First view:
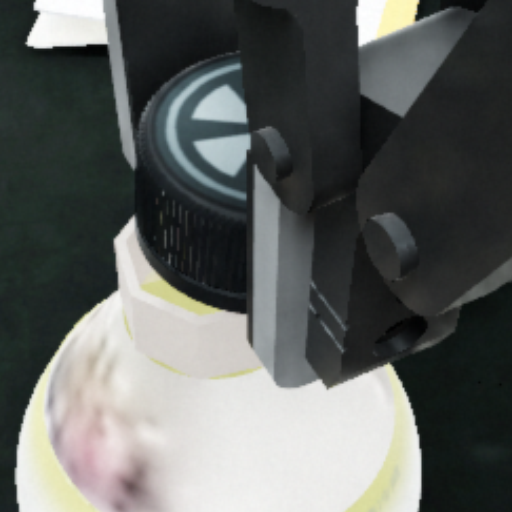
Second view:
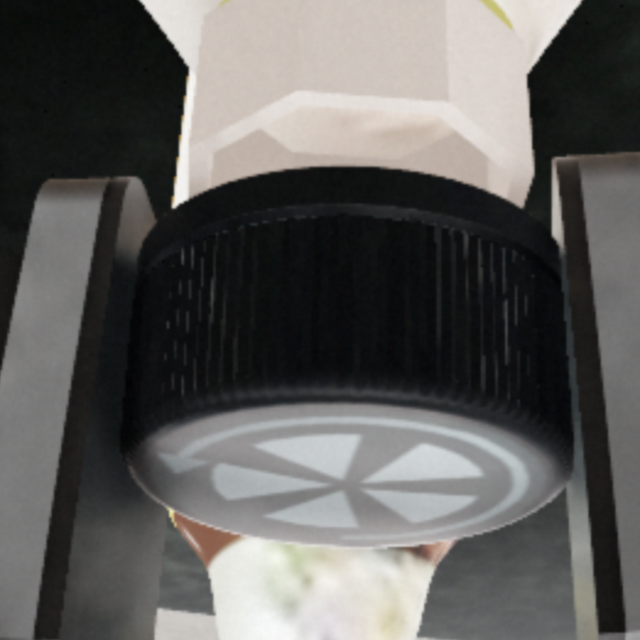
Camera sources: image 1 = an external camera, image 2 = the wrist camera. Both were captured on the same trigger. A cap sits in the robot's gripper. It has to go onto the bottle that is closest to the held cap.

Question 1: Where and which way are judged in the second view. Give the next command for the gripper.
Tilt the cap's tail end 4.2° towards the camera, pivoting on its leading end. Move the cap 6.1 mm towards the camera. Then slide it straight on.
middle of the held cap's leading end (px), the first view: (257, 221)
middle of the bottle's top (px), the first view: (211, 246)
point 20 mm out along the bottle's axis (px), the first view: (211, 136)
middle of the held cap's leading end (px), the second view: (351, 280)
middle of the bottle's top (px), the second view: (356, 204)
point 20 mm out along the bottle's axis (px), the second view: (349, 457)
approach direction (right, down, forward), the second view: [0.01, -0.75, 0.66]
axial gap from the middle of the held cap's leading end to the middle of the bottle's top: 2.6 mm
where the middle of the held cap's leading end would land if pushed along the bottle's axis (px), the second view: (352, 251)
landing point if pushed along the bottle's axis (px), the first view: (256, 234)

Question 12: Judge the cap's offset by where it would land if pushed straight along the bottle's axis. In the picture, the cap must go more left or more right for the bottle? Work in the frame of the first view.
More left
